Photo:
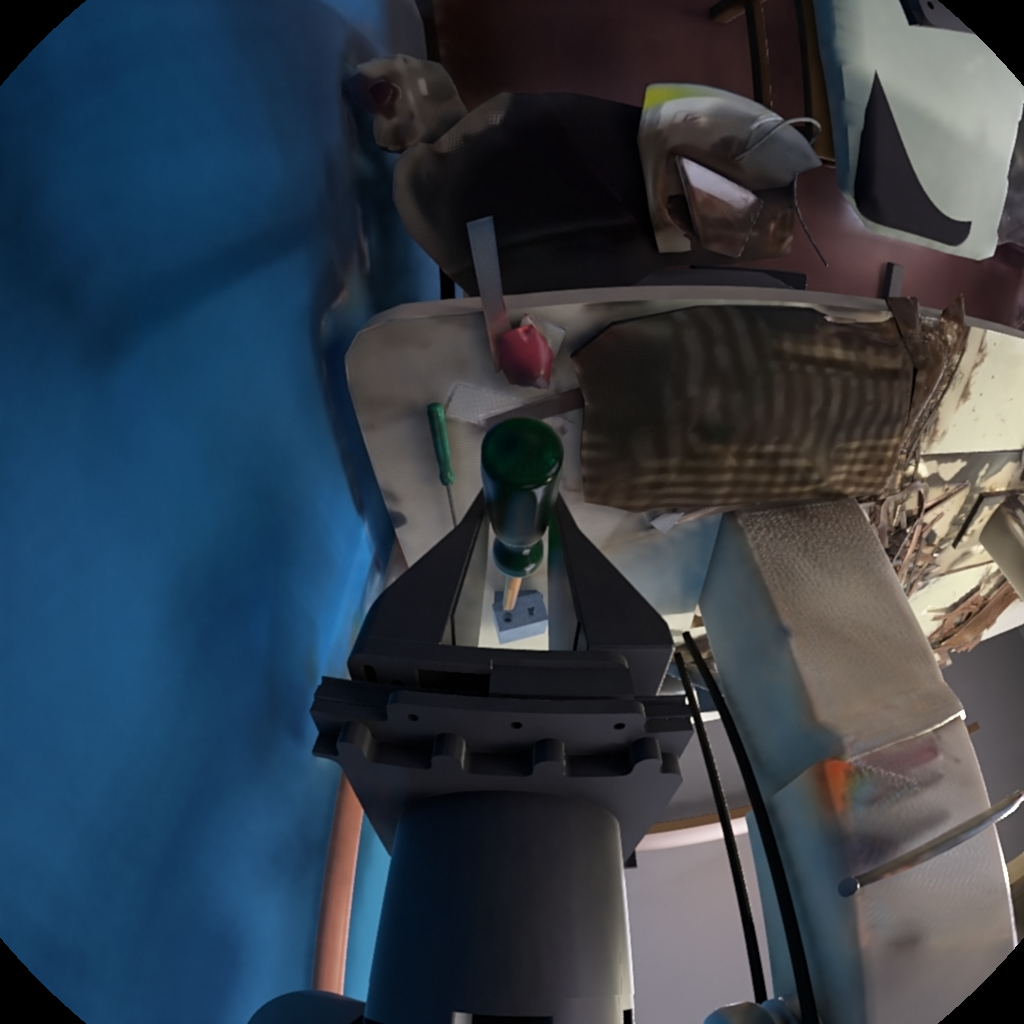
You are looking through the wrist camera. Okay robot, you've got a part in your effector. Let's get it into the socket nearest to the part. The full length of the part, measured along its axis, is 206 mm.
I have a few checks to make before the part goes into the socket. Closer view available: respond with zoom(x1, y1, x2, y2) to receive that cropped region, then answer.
zoom(460, 560, 560, 660)
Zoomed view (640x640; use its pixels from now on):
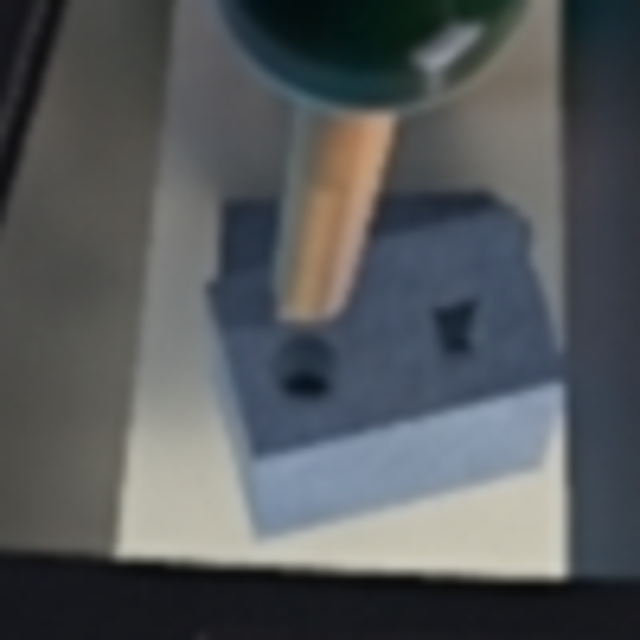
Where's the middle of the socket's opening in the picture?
(304, 366)
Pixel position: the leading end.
(305, 313)
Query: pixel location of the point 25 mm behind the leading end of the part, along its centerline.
(308, 260)
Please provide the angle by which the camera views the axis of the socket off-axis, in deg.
16
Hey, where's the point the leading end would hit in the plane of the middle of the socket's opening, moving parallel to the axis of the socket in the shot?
(305, 316)
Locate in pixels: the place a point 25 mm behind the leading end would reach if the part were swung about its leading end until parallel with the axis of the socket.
(308, 238)
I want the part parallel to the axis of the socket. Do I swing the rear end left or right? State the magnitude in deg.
0°
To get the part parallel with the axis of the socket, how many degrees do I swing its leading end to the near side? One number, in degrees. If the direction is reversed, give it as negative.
5
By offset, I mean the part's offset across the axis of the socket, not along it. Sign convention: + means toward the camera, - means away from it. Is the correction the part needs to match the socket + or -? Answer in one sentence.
The correction is +.
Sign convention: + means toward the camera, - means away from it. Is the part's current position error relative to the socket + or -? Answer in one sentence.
The error is -.
